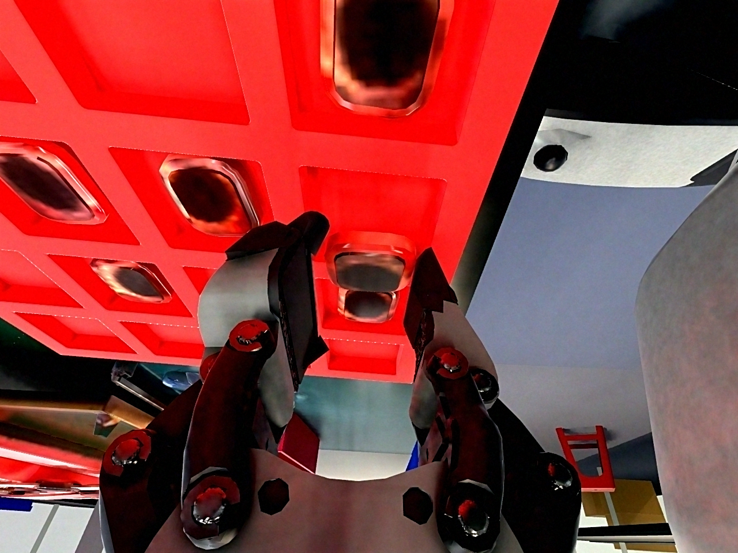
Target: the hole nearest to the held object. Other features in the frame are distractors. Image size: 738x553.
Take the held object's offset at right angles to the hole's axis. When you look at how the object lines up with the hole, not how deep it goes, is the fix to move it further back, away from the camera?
No
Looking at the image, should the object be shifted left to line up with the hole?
Yes
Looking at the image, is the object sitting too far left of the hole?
No
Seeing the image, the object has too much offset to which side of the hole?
The right
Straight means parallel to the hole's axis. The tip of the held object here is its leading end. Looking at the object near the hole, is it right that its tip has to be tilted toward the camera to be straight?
No
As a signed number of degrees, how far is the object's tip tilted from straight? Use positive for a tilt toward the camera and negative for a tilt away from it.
+12.5°
